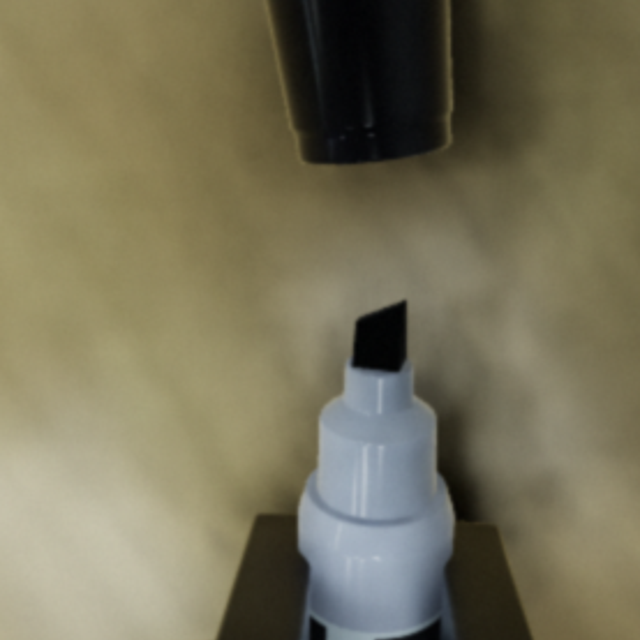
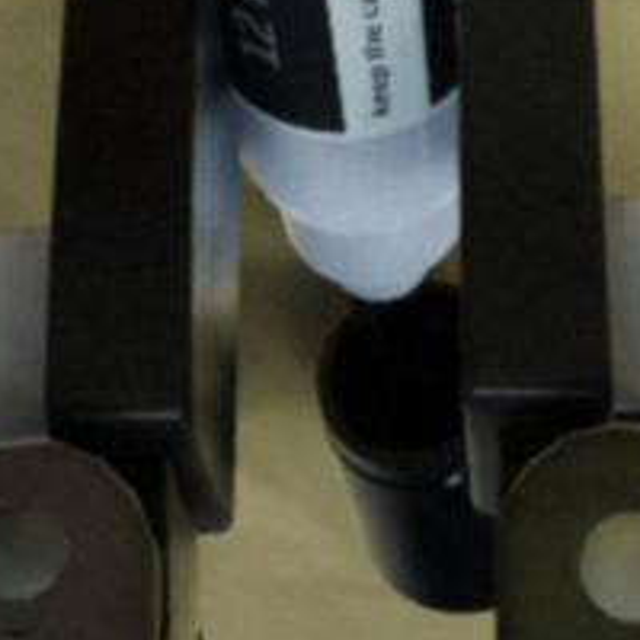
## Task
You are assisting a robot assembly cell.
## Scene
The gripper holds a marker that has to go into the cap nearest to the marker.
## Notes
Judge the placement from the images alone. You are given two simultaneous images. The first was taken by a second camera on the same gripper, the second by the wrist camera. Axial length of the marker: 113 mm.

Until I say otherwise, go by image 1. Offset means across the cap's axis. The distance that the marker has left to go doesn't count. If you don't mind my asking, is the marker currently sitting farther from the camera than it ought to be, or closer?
closer
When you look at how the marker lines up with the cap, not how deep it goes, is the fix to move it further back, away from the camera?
Yes
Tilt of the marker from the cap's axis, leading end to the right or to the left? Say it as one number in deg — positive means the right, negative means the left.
8
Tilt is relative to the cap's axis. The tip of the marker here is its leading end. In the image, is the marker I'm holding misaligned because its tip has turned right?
Yes
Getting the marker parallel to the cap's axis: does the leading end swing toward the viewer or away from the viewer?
Away
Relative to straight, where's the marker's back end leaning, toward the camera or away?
It's leaning away from the camera.
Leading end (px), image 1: [390, 300]
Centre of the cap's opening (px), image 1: [374, 151]
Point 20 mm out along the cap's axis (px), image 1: [396, 342]
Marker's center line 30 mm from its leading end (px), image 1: [382, 564]
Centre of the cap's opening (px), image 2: [413, 369]
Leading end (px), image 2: [374, 313]
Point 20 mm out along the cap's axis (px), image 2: [356, 233]
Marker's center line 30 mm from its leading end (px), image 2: [338, 49]
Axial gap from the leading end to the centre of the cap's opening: 14.5 mm
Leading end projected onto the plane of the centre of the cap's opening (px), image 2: [415, 408]
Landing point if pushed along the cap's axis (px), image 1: [373, 156]
